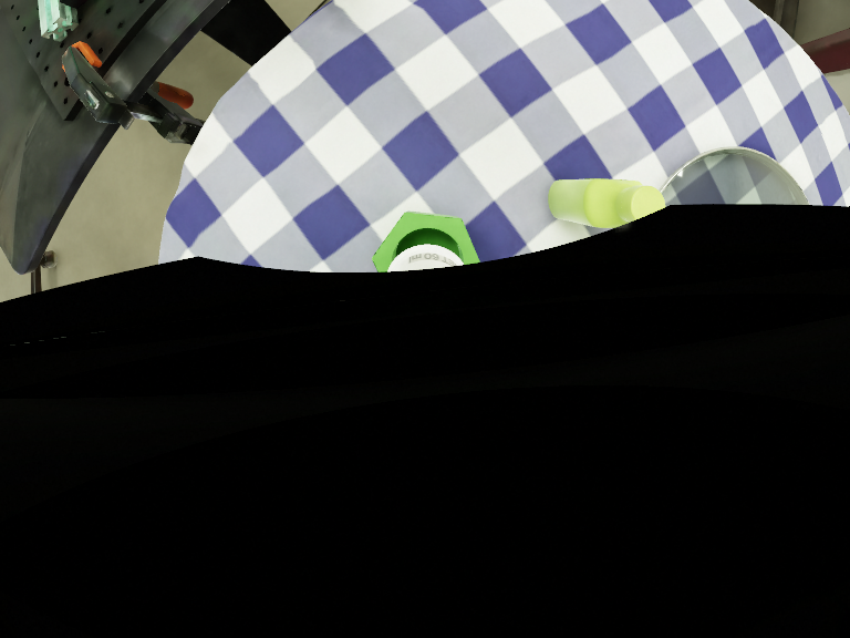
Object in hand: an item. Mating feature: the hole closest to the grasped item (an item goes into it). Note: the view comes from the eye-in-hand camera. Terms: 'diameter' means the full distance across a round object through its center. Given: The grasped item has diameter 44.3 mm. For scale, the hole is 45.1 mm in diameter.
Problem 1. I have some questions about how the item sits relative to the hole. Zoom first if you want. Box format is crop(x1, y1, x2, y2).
crop(330, 170, 500, 340)
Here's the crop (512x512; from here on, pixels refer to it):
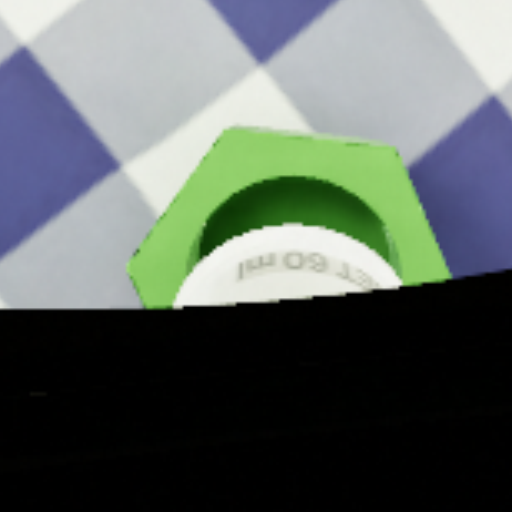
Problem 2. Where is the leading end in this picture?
(292, 342)
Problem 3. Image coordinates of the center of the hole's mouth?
(293, 284)
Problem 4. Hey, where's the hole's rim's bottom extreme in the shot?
(293, 391)
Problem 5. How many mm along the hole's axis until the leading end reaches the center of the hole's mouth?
Can't tell exactly when looking along the axis: roughly 23 to 51 mm. A look from the side would settle it.
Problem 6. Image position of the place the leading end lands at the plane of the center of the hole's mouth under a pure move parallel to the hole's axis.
(292, 307)
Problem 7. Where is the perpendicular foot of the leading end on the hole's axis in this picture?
(293, 315)
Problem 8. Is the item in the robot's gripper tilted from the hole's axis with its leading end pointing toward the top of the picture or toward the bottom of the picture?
Up
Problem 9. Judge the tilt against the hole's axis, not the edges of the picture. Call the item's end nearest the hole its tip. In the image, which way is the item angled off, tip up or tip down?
Tip up
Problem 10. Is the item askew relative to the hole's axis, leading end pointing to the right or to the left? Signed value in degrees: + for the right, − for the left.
-1
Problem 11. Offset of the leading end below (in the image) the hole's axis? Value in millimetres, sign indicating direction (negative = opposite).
4.8
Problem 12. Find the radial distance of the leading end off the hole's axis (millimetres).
4.8
